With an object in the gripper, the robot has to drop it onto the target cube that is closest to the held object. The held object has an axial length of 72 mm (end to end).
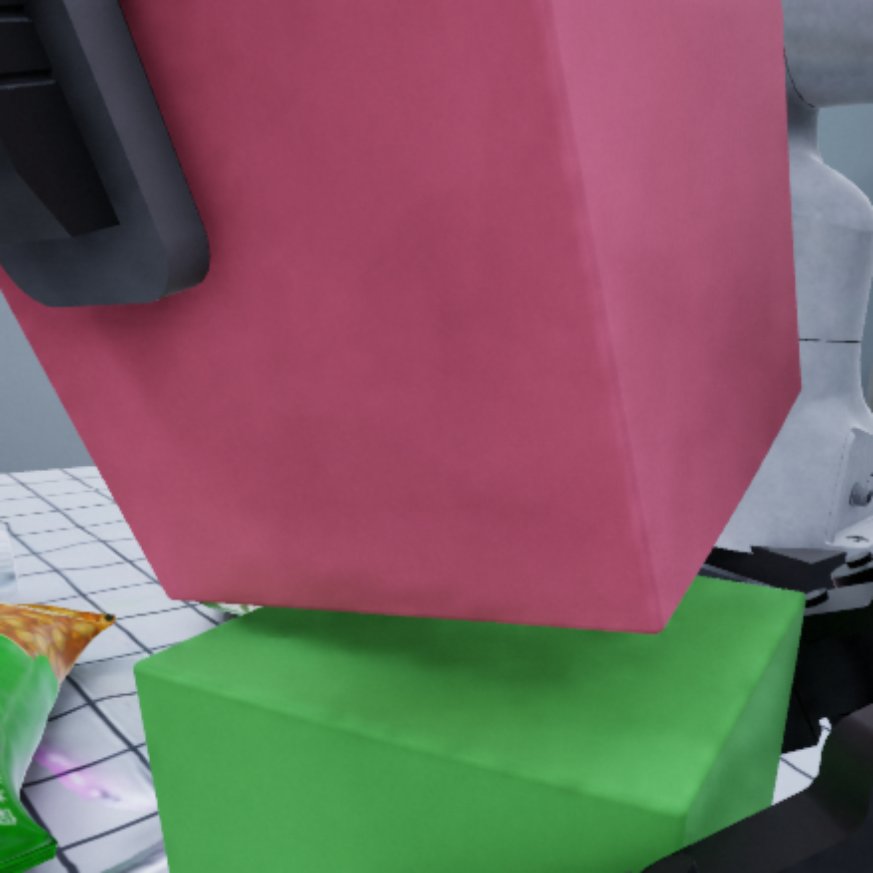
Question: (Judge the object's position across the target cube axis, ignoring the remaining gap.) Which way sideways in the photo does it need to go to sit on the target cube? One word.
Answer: right
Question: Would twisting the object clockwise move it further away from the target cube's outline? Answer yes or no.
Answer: Yes
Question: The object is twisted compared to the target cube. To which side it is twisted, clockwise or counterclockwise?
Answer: Clockwise
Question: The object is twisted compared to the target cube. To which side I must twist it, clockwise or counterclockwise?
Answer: Counterclockwise
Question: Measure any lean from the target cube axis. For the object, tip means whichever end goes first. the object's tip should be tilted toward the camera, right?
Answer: yes
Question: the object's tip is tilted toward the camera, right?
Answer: no
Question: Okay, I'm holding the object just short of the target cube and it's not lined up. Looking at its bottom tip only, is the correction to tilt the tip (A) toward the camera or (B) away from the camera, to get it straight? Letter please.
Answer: A
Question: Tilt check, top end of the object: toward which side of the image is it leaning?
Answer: Left
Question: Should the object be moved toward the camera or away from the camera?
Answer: toward the camera
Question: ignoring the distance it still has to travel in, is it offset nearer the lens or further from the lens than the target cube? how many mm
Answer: further from the lens, 10.5 mm
